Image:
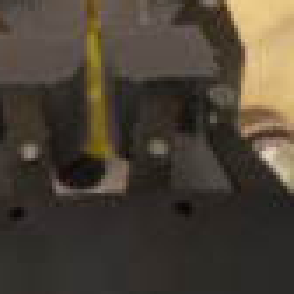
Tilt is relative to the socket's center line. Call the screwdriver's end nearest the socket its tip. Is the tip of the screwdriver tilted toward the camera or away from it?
toward
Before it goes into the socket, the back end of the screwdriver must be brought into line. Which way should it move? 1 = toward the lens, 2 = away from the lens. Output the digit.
1
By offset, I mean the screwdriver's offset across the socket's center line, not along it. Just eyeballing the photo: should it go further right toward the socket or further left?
It should go further left.
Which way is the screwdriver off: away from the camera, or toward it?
away
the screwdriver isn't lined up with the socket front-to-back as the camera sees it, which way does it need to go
forward, toward the camera
